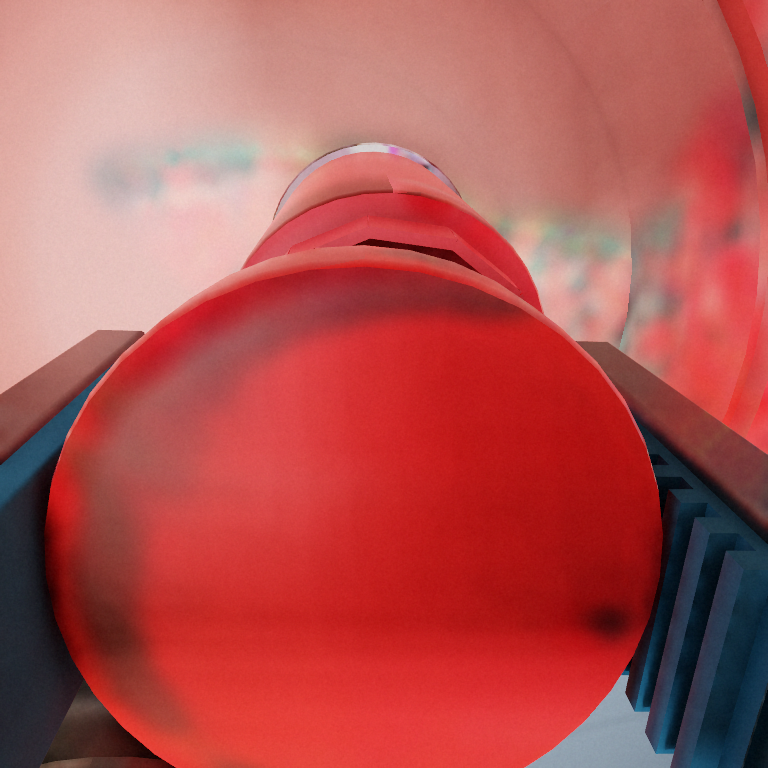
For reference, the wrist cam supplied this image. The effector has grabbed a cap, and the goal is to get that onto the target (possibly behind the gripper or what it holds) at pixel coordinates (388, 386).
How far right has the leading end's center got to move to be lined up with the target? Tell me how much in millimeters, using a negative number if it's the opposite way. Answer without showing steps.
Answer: 4
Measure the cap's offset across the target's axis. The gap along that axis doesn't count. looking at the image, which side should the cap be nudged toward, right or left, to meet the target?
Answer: right
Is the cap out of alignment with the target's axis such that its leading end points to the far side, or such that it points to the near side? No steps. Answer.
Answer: Far side
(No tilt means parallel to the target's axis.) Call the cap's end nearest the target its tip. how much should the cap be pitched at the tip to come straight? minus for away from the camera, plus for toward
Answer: +7.7°
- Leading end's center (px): (359, 506)
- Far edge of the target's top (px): (395, 516)
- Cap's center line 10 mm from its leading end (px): (359, 565)
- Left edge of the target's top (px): (231, 396)
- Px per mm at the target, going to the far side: 7.0
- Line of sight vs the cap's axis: 26.5°
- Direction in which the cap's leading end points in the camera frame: [-0.04, -0.27, 0.96]
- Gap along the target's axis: 27 mm
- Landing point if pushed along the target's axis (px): (357, 388)
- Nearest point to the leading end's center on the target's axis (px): (401, 503)
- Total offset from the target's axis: 4 mm
